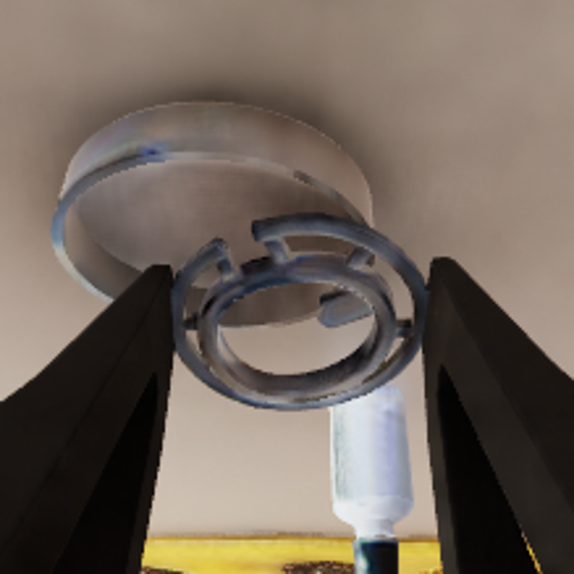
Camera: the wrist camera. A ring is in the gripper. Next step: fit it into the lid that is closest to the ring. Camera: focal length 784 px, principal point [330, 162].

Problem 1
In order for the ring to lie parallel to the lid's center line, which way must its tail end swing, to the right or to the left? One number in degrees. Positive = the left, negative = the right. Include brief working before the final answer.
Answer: Leading end at [294, 313]
10 mm back along its center line: [292, 367]
If it were straight, that would be at [292, 377]
The difference has a component of 1.1 px to the left
At about 7.21 px/mm, that's 1.1 / 7.21 = 0.2 mm
Its tail end leans asin(0.2 / 10) = 1° that way, so its leading end points to the right
Final answer: -1
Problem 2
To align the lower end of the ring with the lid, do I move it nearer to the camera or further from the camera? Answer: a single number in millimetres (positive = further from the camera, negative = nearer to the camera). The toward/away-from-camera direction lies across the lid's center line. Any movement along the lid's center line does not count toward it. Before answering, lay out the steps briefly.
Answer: Leading end at [294, 313], lid at [215, 255]
Gap along the axis ≈ 7.2 mm
Pushed straight in, it lands at [295, 272]
Its miss has a component of 12.1 px further from the camera
Scale that way ≈ 3.57 px/mm
Offset = 12.1 / 3.57 = 3.4 mm
Final answer: -3.4
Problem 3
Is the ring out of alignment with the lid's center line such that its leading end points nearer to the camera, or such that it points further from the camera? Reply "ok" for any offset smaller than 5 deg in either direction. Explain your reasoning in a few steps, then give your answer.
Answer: If it were straight, the ring would be seen about 61° from end-on
It's seen about 46° from end-on
Its tail end leans 61 - 46 = 15° nearer to the camera, so its leading end points further from the camera
Final answer: Further
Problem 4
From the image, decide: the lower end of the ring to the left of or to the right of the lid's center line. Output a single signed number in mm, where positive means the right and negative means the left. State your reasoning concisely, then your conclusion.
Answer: Leading end at [294, 313], lid at [215, 255]
Gap along the axis ≈ 7.2 mm
Pushed straight in, it lands at [295, 272]
Its miss has a component of 80.9 px to the right
Scale that way ≈ 6.62 px/mm
Offset = 80.9 / 6.62 = 12.2 mm
Final answer: 12.2
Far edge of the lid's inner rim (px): [216, 326]
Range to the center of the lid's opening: 11.9 cm
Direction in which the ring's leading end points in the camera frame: [-0.01, -0.58, 0.82]
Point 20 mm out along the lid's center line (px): [201, 382]
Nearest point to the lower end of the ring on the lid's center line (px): [211, 297]
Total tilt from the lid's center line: 15 deg
